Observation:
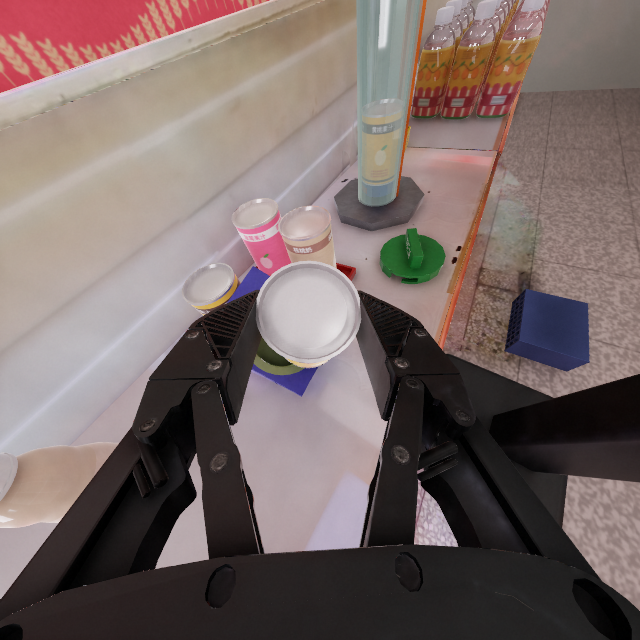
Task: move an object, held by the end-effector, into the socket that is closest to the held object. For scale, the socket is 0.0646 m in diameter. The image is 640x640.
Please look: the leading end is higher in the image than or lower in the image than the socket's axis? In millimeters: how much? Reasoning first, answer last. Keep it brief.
Leading end at [308, 336], socket at [283, 333]
Gap along the axis ≈ 5.9 mm
Pushed straight in, it lands at [307, 337]
Its miss has a component of 2.9 px down in the image
Scale that way ≈ 0.99 px/mm
Offset = 2.9 / 0.99 = 2.9 mm
So: lower, 2.9 mm
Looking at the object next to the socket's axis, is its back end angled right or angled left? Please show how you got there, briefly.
Leading end at [308, 336]
50 mm back along its center line: [308, 325]
If it were straight, that would be at [319, 330]
The difference has a component of 10.2 px left
At about 1.28 px/mm, that's 10.2 / 1.28 = 8.0 mm
Its back end leans asin(8.0 / 50) = 9° that way, so its leading end points right
So: left
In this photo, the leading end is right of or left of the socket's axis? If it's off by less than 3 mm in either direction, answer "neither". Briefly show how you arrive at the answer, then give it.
Leading end at [308, 336], socket at [283, 333]
Gap along the axis ≈ 5.9 mm
Pushed straight in, it lands at [307, 337]
Its miss has a component of 23.7 px right
Scale that way ≈ 0.99 px/mm
Offset = 23.7 / 0.99 = 23.9 mm
So: right
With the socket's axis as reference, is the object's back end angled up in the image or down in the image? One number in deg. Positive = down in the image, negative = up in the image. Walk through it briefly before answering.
Leading end at [308, 336]
50 mm back along its center line: [308, 325]
If it were straight, that would be at [319, 330]
The difference has a component of 4.8 px up in the image
At about 1.29 px/mm, that's 4.8 / 1.29 = 3.7 mm
Its back end leans asin(3.7 / 50) = 4° that way, so its leading end points down in the image
So: -4
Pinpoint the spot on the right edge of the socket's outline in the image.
[315, 334]
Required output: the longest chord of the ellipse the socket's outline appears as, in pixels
66 px
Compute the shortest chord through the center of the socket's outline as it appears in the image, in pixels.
64 px
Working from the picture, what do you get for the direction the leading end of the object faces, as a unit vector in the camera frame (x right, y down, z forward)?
[-0.05, 0.25, 0.97]
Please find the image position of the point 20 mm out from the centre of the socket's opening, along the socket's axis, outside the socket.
[285, 331]
